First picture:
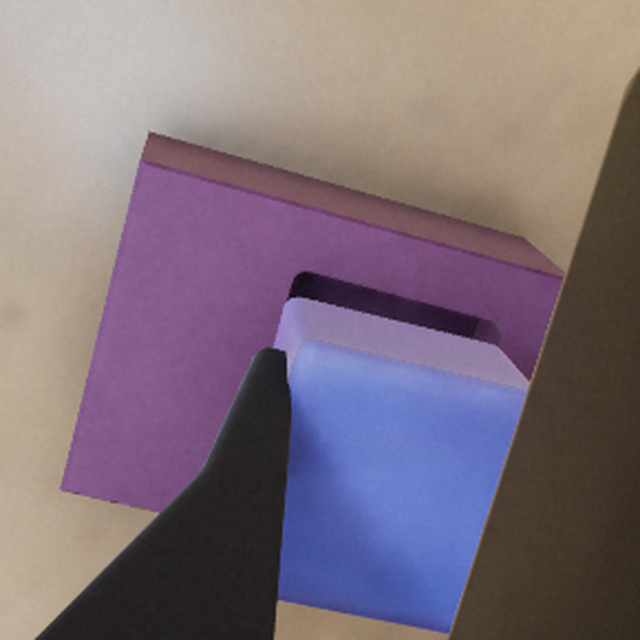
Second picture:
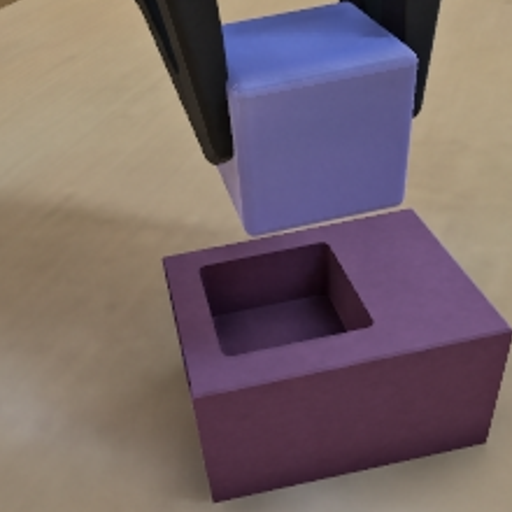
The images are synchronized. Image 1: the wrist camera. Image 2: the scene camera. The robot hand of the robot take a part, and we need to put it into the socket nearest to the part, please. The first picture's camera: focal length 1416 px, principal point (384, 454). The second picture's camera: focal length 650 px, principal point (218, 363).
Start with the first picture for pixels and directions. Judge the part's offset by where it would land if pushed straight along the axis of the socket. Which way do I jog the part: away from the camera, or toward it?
away
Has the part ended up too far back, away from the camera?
No
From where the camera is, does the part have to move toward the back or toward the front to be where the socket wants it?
back
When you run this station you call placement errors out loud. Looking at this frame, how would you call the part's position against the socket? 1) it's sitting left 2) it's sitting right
1
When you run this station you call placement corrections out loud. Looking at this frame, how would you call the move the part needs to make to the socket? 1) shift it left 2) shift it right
2
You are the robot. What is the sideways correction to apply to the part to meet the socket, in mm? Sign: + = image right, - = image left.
+1.8 mm
